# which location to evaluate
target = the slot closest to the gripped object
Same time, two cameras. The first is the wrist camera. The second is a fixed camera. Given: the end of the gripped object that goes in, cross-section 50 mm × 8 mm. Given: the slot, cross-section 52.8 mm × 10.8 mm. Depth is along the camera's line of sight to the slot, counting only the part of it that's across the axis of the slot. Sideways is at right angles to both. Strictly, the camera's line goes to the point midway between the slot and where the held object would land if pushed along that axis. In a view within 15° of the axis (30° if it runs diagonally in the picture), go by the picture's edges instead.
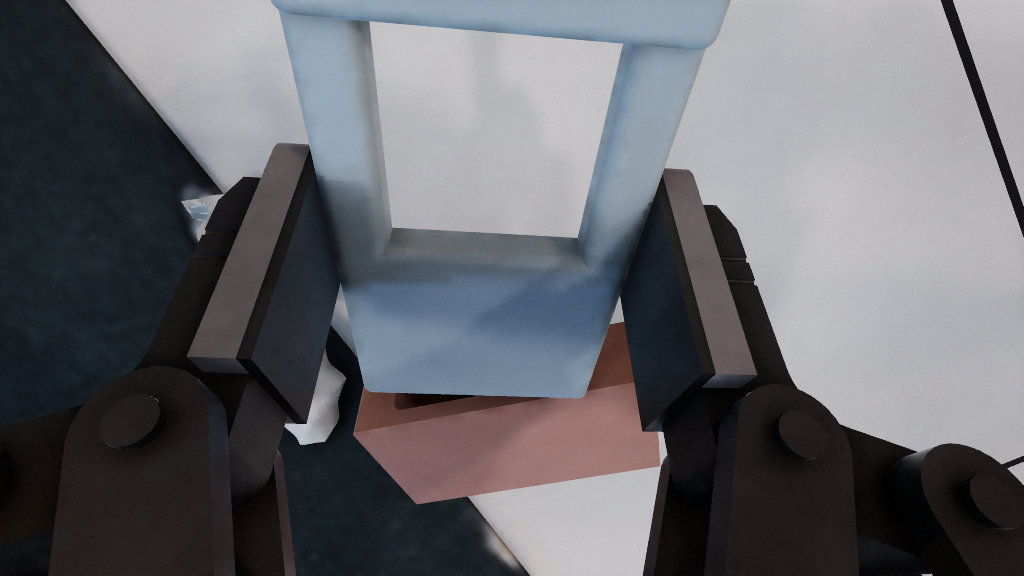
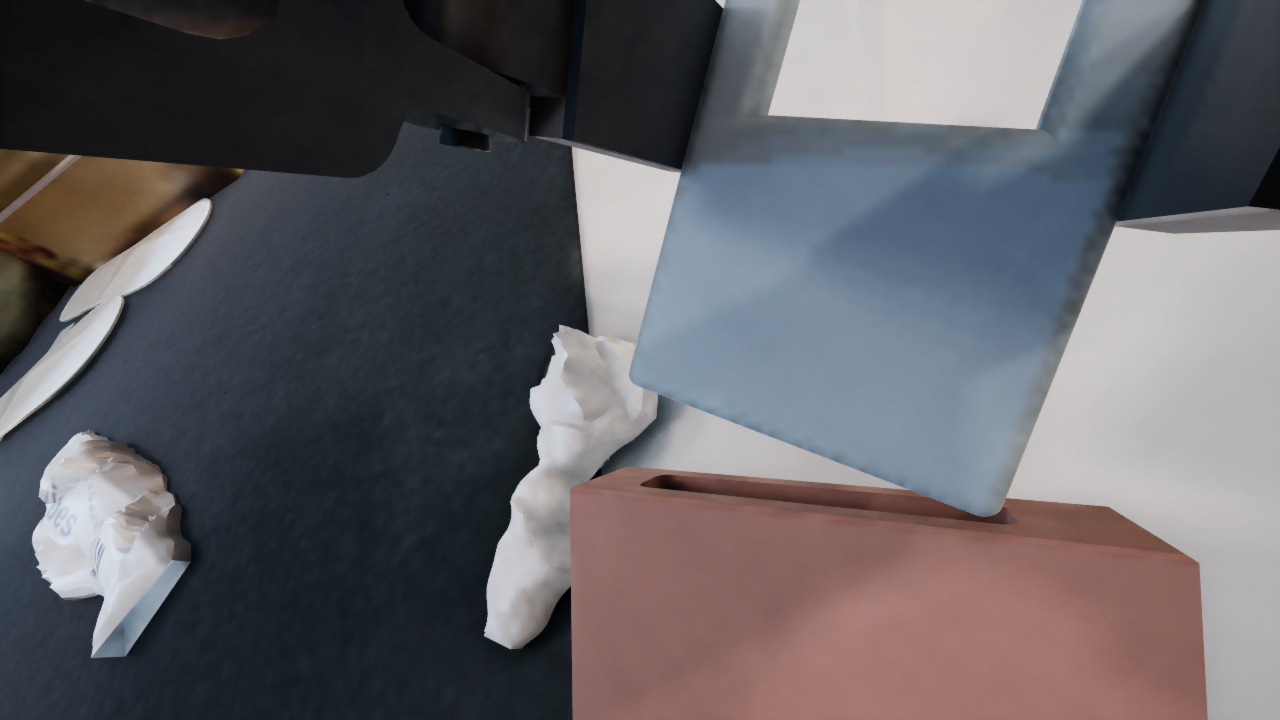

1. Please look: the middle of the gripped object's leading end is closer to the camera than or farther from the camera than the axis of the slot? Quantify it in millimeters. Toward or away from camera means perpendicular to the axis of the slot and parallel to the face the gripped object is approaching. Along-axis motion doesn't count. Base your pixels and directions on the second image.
Closer, 8.9 mm

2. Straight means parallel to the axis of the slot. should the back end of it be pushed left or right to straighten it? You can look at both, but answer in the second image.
left

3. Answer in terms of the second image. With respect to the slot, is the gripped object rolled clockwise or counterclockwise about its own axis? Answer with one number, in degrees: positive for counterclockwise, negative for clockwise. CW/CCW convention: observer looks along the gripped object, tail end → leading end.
-2

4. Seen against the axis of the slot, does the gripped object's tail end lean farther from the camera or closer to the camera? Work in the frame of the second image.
Closer

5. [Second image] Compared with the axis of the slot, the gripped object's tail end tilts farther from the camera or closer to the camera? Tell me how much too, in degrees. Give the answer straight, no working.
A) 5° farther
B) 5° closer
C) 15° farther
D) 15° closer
B
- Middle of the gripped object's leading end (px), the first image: (477, 383)
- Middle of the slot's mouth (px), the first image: (491, 375)
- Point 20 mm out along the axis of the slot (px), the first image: (468, 325)
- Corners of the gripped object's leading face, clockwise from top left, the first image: (370, 366), (581, 373), (585, 401), (363, 395)
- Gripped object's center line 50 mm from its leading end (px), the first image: (488, 202)
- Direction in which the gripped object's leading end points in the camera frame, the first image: [-0.09, 0.71, 0.70]
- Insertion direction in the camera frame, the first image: [0.24, 0.71, 0.67]
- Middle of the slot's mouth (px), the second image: (800, 494)
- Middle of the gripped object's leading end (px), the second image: (782, 437)
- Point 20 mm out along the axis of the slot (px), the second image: (797, 365)
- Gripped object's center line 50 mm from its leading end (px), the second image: (900, 62)
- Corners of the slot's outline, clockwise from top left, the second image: (635, 486), (661, 473), (1003, 504), (1022, 526)
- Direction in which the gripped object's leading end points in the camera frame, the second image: [-0.25, 0.96, 0.15]
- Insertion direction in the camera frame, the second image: [0.02, 1.00, -0.03]
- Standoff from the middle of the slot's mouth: 9.9 mm
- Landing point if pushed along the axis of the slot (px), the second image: (784, 508)
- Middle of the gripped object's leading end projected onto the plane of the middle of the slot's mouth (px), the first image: (488, 406)
